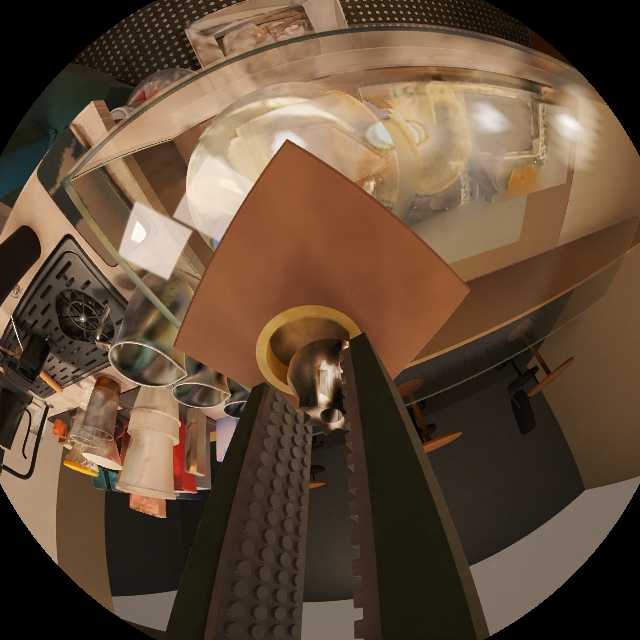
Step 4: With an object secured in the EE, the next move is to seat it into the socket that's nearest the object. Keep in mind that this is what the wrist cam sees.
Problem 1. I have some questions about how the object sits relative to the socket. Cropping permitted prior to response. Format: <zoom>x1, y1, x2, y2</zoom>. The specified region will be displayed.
<zoom>240, 290, 420, 470</zoom>
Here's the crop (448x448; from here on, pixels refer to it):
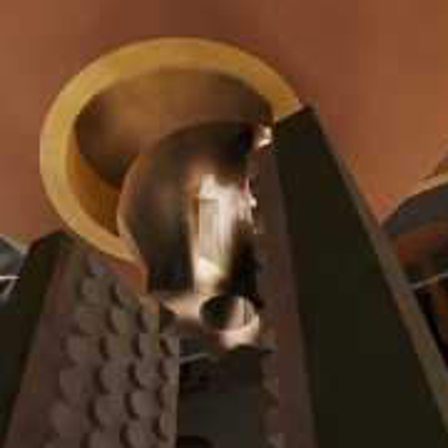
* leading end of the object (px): [224, 210]
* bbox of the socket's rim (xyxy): [64, 63, 287, 249]
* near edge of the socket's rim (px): [161, 64]
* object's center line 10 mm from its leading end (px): [225, 263]
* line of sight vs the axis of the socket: 34 deg
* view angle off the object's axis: 38 deg
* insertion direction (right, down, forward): [-0.07, -0.43, 0.90]
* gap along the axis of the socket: 4.2 mm
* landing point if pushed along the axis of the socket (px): [221, 192]
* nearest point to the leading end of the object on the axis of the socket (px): [178, 184]
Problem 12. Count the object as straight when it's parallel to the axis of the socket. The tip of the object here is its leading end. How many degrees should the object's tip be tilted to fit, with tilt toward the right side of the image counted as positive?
-5°
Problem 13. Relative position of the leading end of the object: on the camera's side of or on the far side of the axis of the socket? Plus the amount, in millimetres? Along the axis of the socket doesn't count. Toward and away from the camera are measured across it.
5.1 mm to the far side
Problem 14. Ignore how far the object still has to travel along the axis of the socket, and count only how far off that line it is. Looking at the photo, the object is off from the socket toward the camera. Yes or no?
No
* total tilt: 5 deg
